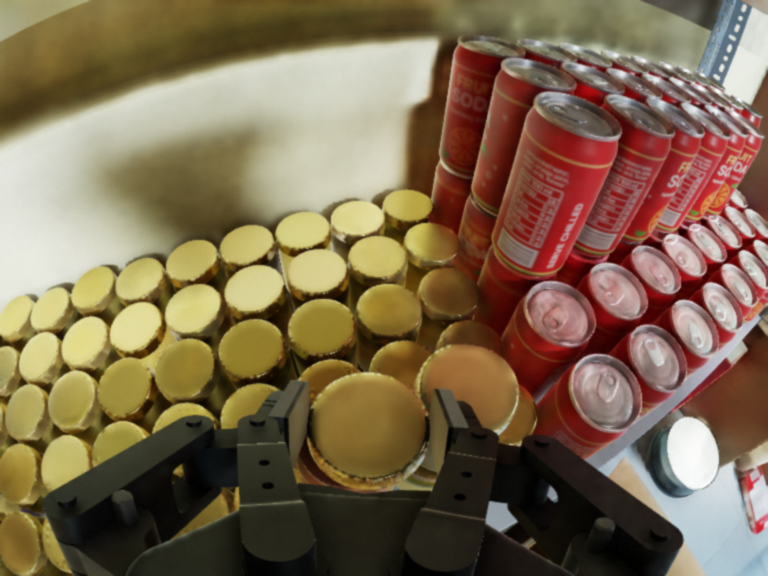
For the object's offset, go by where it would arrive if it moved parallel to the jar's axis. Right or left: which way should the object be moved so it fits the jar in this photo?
left
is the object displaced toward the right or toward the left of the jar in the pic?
toward the right
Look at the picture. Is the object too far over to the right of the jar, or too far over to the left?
right
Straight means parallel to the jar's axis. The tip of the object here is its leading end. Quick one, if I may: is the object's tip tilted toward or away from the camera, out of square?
Toward
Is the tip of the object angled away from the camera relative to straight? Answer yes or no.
no
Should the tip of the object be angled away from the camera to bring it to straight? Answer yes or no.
yes
